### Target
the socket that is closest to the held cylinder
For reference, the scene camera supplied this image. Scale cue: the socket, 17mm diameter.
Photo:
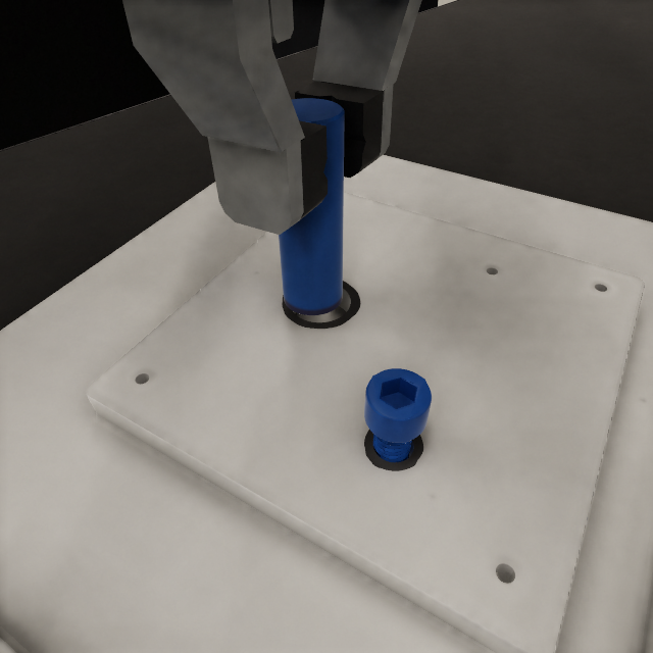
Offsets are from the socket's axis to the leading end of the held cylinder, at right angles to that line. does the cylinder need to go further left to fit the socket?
no

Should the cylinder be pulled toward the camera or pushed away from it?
pushed

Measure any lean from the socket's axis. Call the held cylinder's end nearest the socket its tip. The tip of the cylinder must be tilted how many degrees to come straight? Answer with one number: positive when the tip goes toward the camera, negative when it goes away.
-4.2°

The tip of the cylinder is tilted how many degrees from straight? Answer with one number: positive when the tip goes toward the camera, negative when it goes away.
+4.2°

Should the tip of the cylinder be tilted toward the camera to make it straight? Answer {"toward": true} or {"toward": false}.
{"toward": false}
